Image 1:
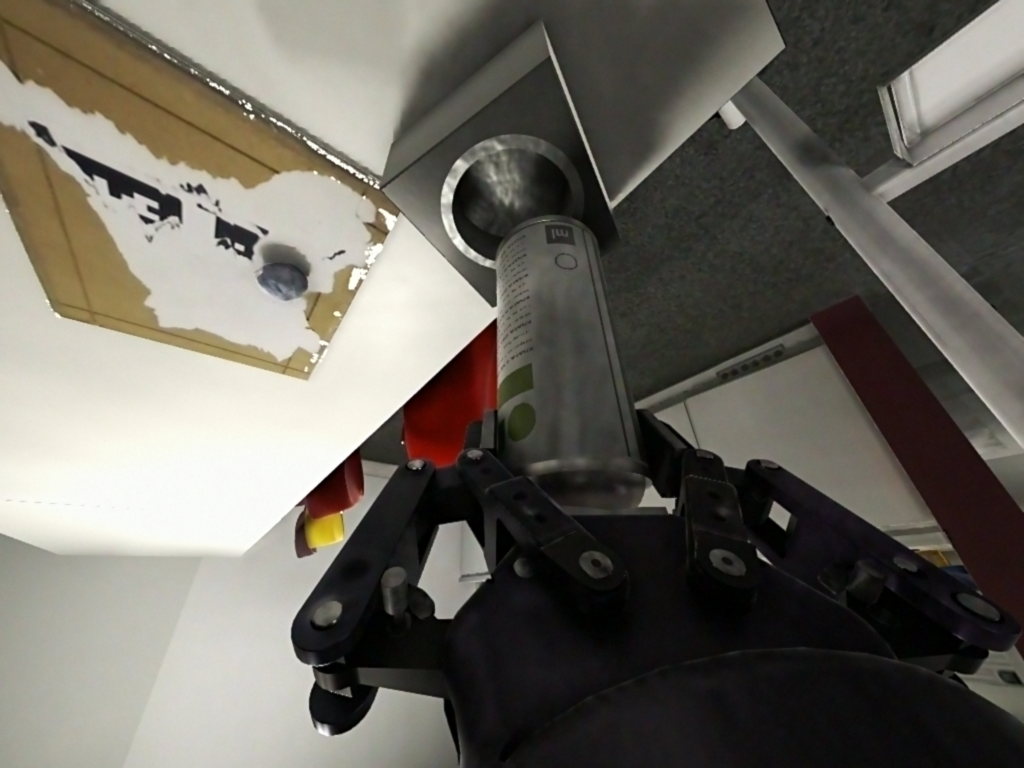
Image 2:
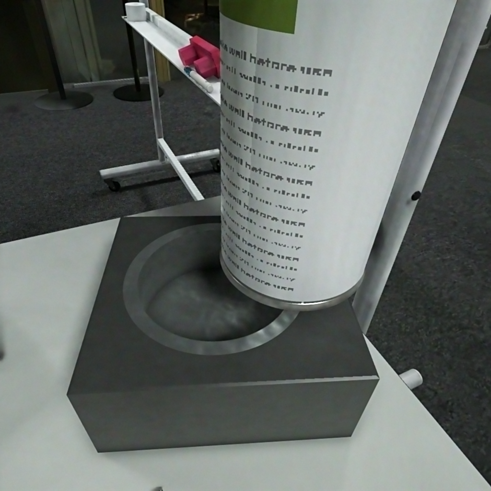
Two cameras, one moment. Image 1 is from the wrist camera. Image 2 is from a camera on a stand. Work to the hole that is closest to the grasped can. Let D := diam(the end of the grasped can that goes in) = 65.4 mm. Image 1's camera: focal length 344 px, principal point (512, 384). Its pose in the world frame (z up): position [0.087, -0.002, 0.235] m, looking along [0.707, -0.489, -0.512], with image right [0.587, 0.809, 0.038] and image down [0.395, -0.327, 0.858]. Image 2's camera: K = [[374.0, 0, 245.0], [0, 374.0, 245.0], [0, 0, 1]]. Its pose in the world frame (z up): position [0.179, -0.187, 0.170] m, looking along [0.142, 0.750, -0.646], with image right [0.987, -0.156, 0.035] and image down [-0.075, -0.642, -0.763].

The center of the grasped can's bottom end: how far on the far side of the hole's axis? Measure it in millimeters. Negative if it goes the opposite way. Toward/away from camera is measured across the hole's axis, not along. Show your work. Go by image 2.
Image 2: leading end at (291, 254), hole at (215, 277)
Image 1: leading end at (546, 262), hole at (512, 214)
Let g be the gap along the axis, d the offset away from image 2's camera, and s the offset to the right in image 2
s ≈ 33.7 mm
In image 2 it looks 9.2 mm out along the axis: 0.71 g + 0.7 d - 0.1 s = 9.2
In image 1 it looks 19.6 mm across the axis (right is positive): 0.94 d + 0.34 s = 19.6
Solving: g = 9.2 mm, d = 8.7 mm
Answer: 8.7
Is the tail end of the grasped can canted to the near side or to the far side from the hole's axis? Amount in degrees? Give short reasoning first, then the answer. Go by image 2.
If it were straight, the grasped can would be seen about 49° from end-on
It's seen about 48° from end-on
Its tail end leans 49 - 48 = 1° to the near side, so its leading end points to the far side
Answer: 1° to the near side
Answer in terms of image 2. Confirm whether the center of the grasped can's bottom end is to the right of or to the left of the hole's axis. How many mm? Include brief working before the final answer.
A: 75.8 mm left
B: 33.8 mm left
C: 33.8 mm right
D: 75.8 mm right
Leading end at (291, 254), hole at (215, 277)
Gap along the axis ≈ 9.1 mm
Pushed straight in, it lands at (289, 269)
Its miss has a component of 72.9 px right
Scale that way ≈ 2.16 px/mm
Offset = 72.9 / 2.16 = 33.8 mm
Answer: C
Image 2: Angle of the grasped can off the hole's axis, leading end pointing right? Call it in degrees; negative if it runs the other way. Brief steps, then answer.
Leading end at (291, 254)
50 mm back along its center line: (307, 154)
If it were straight, that would be at (307, 153)
The difference has a component of 0.3 px right
At about 2.73 px/mm, that's 0.3 / 2.73 = 0.1 mm
Its tail end leans asin(0.1 / 50) = 0° that way
Answer: 0
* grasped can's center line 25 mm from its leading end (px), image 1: (550, 291)
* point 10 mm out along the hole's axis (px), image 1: (513, 225)
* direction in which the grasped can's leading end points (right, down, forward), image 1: [-0.03, -0.86, 0.51]
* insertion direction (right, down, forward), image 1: [-0.04, -0.86, 0.51]
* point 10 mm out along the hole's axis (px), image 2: (215, 260)
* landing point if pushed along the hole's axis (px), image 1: (545, 253)
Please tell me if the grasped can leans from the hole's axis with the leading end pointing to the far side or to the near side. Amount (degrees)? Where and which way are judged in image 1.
0°
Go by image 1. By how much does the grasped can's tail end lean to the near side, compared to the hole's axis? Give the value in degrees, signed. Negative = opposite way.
0
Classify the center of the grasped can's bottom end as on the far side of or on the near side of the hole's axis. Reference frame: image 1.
far side
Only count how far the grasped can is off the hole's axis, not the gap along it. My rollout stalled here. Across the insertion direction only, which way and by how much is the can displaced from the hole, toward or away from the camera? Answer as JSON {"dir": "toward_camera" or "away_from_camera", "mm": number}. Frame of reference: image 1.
{"dir": "away_from_camera", "mm": 30.2}
